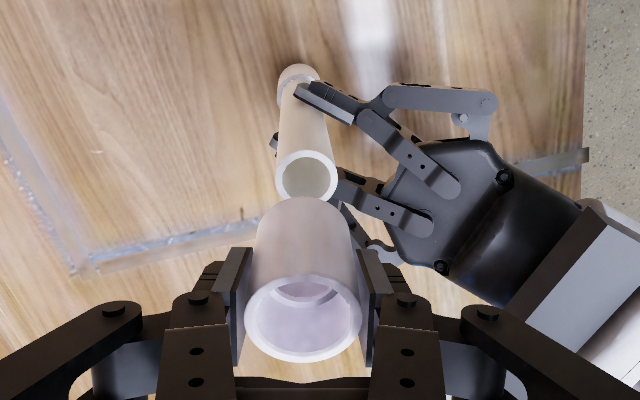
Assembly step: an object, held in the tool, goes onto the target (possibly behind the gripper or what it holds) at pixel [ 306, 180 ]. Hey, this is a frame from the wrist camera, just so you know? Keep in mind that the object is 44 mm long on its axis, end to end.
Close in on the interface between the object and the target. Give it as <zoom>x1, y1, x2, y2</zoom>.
<zoom>180, 80, 420, 320</zoom>
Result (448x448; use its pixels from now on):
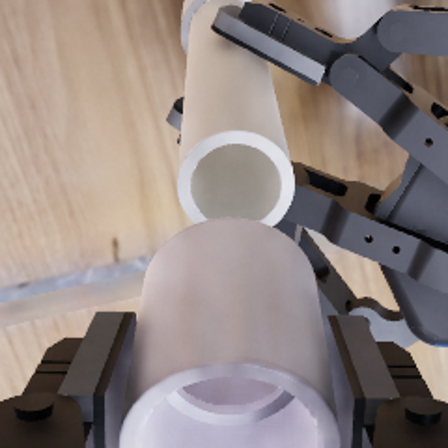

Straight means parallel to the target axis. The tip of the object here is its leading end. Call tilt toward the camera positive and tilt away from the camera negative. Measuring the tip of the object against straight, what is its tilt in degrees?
+3°

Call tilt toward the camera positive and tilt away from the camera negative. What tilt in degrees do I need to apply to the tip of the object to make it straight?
-3°

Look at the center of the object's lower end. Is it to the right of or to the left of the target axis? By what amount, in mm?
2.3 mm left

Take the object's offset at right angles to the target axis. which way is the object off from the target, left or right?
left

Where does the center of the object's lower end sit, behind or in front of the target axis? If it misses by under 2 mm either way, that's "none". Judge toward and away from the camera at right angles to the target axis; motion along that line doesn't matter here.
behind
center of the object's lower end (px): [230, 292]
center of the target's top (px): [235, 187]
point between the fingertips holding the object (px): [229, 376]
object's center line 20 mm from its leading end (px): [230, 354]
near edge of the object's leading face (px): [225, 216]
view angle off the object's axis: 33 degrees
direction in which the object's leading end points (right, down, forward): [-0.03, -0.48, 0.87]
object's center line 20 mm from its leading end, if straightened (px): [232, 350]
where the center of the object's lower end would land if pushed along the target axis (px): [227, 217]
